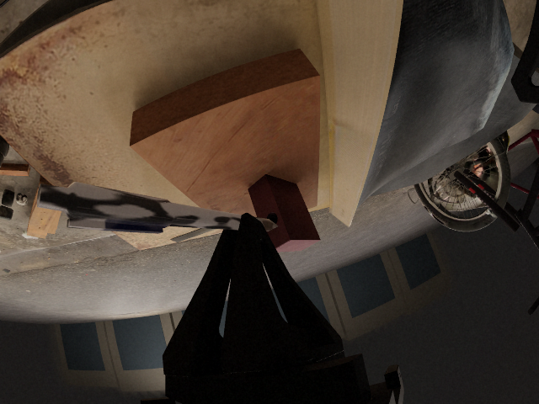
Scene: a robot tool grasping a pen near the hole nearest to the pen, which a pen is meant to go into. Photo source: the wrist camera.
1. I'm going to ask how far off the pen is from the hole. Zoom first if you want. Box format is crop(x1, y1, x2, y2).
crop(230, 180, 330, 280)
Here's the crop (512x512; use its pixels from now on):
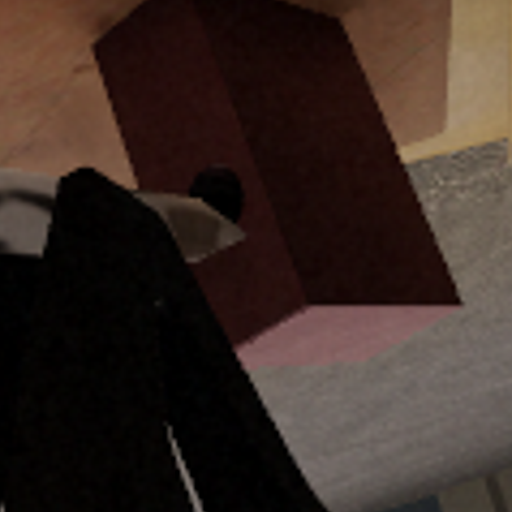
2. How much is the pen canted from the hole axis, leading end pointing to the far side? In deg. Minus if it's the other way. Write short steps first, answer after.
If it were straight, the pen would be seen about 39° from end-on
It's seen about 24° from end-on
Its back end leans 39 - 24 = 15° to the near side, so its leading end points to the far side
Final answer: 15
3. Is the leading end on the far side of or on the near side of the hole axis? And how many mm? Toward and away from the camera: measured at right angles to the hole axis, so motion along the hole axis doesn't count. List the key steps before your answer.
Leading end at (242, 235), hole at (214, 201)
Gap along the axis ≈ 2.6 mm
Pushed straight in, it lands at (254, 236)
Its miss has a component of 43.0 px to the near side
Scale that way ≈ 5.53 px/mm
Offset = 43.0 / 5.53 = 7.8 mm
Final answer: near side, 7.8 mm
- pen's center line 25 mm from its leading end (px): (156, 226)
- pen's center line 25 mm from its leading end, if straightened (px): (111, 224)
